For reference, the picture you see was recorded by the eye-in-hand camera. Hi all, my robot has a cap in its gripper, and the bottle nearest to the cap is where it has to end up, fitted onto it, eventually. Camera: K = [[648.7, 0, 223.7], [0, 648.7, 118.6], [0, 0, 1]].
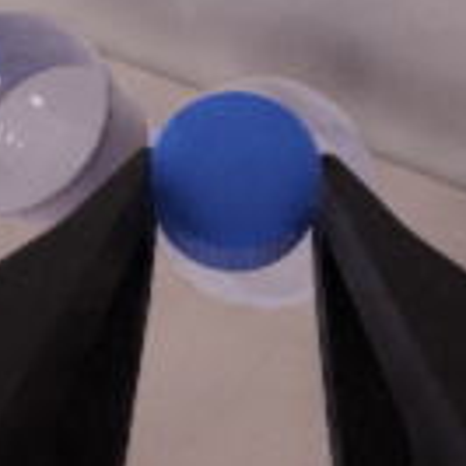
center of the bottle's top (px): [238, 143]
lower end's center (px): [234, 191]
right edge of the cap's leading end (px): [316, 193]
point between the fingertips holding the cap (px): [236, 176]
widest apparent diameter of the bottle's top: 119 px
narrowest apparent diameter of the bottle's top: 114 px
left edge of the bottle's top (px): [179, 145]
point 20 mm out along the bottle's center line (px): [227, 117]
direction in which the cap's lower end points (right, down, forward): [0.00, 0.47, 0.88]
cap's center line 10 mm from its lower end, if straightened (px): [228, 181]
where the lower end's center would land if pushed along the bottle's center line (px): [244, 207]

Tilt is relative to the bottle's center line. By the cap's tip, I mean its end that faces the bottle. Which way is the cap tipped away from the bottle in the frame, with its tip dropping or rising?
dropping

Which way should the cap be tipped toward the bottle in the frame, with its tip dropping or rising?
rising

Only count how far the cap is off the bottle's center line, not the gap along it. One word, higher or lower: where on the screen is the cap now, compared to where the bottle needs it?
lower

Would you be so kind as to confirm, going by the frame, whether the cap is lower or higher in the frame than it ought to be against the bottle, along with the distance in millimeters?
Lower, 13.7 mm

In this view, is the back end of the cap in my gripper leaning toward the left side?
No

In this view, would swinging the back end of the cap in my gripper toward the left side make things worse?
No
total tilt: 14°
